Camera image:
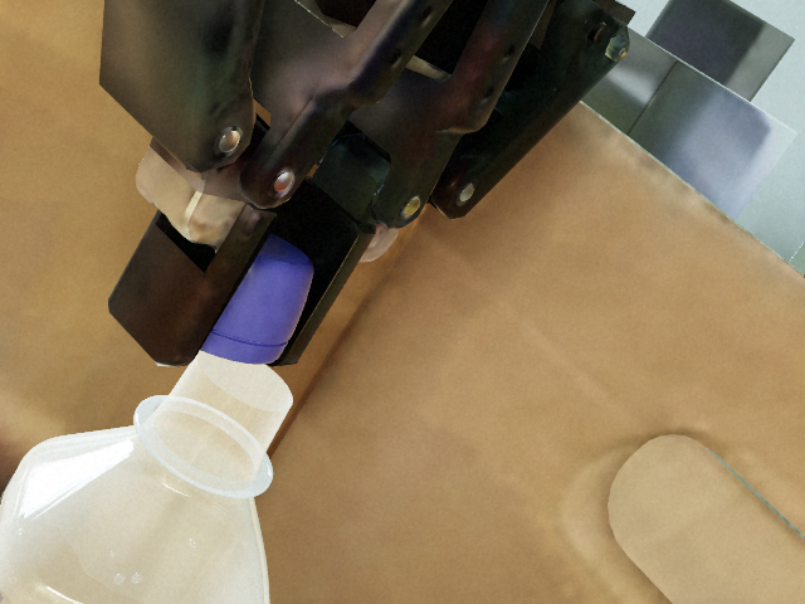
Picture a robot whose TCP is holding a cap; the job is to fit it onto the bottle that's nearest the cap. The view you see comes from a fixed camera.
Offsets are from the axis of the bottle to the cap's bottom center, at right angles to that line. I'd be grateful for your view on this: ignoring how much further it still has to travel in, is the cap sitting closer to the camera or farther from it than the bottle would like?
closer

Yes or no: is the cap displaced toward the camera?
Yes

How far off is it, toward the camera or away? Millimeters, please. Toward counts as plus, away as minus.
+3 mm

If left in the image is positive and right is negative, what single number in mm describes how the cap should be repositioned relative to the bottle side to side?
-10 mm

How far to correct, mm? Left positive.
-10 mm

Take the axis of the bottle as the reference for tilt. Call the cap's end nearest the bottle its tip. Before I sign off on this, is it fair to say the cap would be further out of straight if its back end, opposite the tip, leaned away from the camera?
Yes

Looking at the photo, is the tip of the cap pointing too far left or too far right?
It's pointing too far right.

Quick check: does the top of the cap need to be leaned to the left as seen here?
No.

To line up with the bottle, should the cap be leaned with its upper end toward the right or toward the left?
Its upper end should be leaned toward the right.
